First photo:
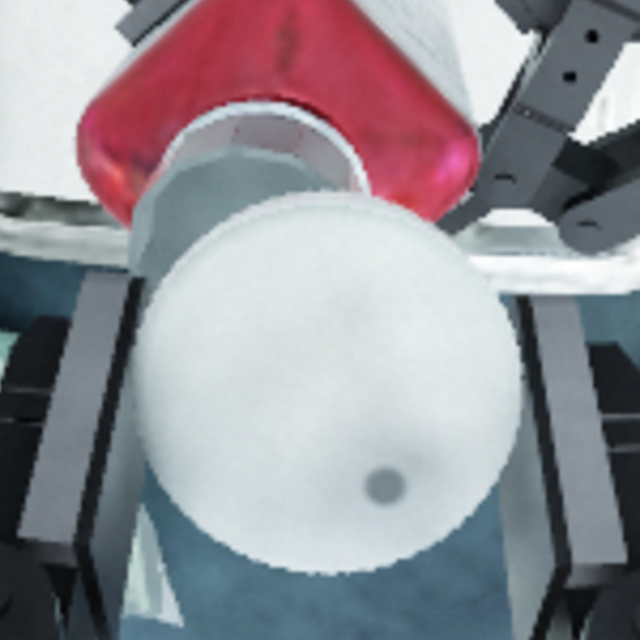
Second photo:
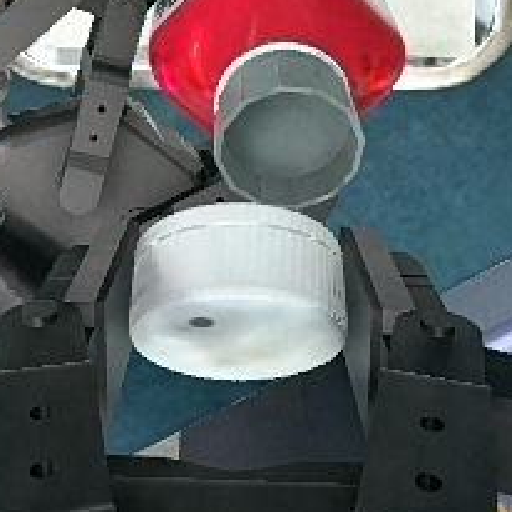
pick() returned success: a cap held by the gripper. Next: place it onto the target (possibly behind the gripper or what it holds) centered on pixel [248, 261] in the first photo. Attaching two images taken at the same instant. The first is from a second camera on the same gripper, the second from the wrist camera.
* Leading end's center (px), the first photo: [327, 363]
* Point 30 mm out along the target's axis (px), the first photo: [223, 364]
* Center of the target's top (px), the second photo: [288, 151]
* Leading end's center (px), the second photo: [237, 256]
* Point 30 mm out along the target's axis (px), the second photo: [299, 238]
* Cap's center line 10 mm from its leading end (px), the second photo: [237, 303]
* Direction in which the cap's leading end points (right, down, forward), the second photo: [0.02, -0.76, 0.65]
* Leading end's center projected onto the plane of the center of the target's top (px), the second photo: [235, 159]
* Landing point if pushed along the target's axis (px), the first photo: [335, 251]

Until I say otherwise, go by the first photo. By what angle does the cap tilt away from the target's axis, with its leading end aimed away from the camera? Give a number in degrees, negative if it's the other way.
+19

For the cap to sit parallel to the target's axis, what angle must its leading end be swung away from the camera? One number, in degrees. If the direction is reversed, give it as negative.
-19

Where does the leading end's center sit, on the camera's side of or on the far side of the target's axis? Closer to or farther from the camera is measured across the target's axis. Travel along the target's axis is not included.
Camera's side

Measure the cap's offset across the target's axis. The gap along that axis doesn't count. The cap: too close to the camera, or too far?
Too close

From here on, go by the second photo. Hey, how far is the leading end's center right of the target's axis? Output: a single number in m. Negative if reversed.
-0.013
